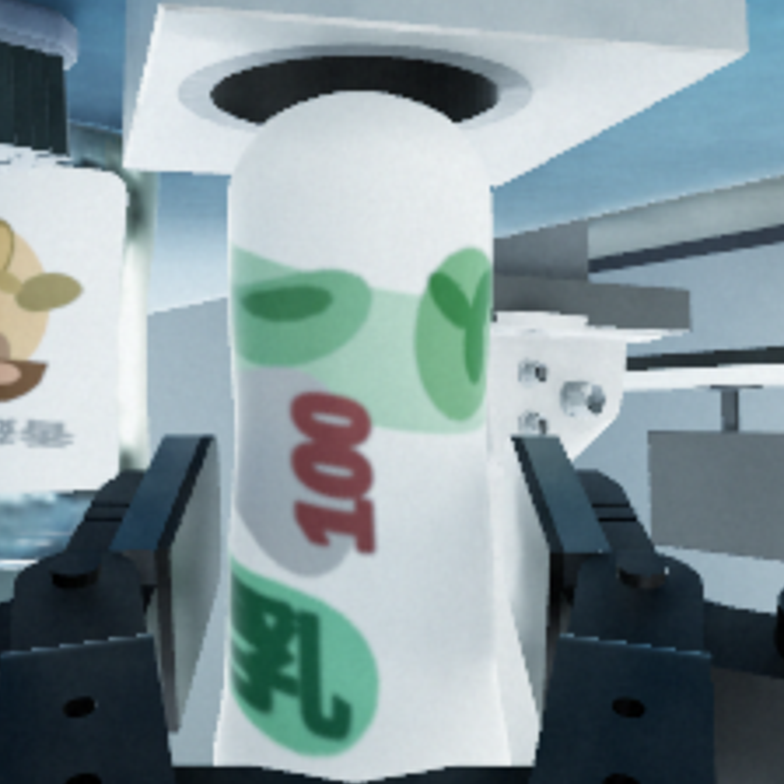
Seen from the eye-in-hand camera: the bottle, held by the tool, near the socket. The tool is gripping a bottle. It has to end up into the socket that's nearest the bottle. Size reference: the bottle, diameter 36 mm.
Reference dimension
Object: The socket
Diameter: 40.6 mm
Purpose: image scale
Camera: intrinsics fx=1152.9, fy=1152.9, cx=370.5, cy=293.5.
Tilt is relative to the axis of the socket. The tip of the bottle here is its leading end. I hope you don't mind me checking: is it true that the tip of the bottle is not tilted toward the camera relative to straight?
Yes
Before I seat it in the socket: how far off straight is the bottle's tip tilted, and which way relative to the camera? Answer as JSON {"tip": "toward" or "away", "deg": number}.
{"tip": "away", "deg": 8}
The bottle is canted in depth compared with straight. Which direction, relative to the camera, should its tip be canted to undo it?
Toward the camera
